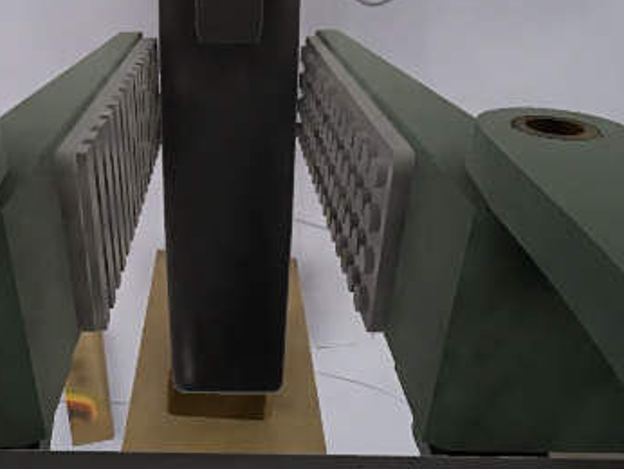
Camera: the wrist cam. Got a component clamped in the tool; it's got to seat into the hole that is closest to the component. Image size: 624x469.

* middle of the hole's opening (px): [218, 391]
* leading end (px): [227, 373]
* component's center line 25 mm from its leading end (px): [227, 296]
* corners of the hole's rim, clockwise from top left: [169, 364], [269, 370], [273, 421], [163, 415]
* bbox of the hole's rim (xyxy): [163, 364, 273, 421]
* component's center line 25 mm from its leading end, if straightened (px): [234, 304]
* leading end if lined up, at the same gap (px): [220, 368]
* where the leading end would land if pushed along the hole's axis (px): [225, 396]

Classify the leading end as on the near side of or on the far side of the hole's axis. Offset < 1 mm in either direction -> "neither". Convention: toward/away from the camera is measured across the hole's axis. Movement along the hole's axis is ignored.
near side

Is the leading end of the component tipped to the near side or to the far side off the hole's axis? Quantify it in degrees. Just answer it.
7 degrees to the near side

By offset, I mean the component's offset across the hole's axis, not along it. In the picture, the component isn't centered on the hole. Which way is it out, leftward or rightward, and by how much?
Rightward, 1.9 mm

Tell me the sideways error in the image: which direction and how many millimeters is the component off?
Right, 1.9 mm

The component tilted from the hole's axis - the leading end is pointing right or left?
right

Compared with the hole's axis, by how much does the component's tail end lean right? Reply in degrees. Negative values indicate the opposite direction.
-4

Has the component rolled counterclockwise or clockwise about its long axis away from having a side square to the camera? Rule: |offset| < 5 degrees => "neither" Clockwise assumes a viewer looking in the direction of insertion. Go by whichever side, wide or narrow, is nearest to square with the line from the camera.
neither
